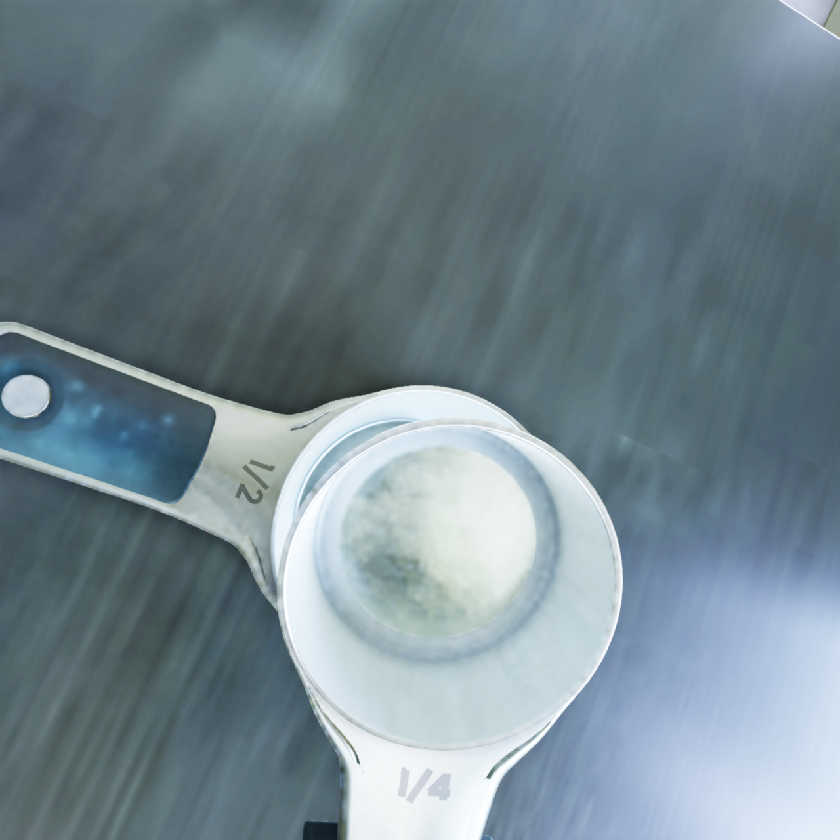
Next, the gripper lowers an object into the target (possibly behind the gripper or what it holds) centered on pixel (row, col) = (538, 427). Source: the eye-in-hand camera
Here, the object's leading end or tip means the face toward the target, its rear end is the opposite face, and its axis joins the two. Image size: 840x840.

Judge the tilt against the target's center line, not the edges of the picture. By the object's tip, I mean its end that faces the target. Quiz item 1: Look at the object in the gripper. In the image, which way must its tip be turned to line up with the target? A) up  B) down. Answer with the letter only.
B
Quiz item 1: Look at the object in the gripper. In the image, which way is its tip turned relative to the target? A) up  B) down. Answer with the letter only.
A
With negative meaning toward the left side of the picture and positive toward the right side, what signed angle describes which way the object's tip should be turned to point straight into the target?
-8°
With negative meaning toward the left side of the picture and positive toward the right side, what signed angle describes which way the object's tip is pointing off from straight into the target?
+8°
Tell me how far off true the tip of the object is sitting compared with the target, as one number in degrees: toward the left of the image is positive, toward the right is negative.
-8°
